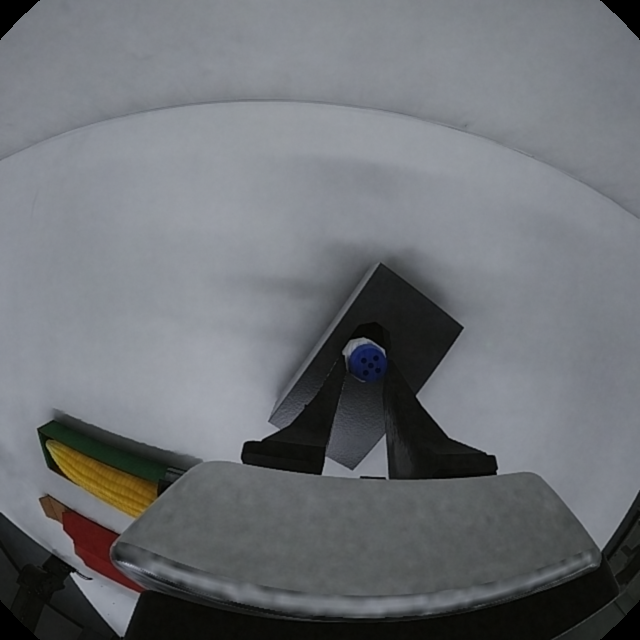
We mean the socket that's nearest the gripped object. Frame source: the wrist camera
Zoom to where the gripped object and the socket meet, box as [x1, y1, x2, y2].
[290, 290, 410, 410]
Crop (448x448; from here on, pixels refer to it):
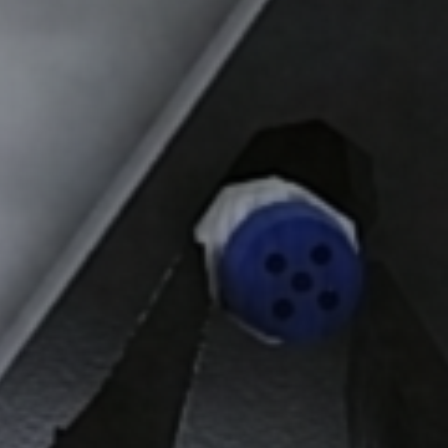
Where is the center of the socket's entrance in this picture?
[300, 200]
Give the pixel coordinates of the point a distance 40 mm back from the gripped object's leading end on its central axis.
[295, 275]
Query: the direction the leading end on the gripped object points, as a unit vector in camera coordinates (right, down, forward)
[0.01, 0.00, 1.00]
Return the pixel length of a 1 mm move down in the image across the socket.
5.5
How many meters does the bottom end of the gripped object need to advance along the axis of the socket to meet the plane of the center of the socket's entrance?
Hard to tell when looking along the axis: roughly 0.0000 to 0.0150 m. A side view would help.
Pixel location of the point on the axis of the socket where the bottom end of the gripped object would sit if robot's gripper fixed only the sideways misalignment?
[301, 201]
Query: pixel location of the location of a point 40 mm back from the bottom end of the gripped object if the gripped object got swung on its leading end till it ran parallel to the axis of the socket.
[293, 308]
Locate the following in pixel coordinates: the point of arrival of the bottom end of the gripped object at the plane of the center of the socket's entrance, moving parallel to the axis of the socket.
[258, 240]
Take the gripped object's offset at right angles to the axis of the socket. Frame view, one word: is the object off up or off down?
down
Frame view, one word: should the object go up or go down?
up
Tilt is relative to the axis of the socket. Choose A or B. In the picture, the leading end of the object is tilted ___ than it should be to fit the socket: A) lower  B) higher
A
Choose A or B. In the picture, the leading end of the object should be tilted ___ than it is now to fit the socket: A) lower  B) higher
B
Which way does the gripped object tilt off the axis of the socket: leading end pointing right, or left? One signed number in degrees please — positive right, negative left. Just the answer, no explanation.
-0.1
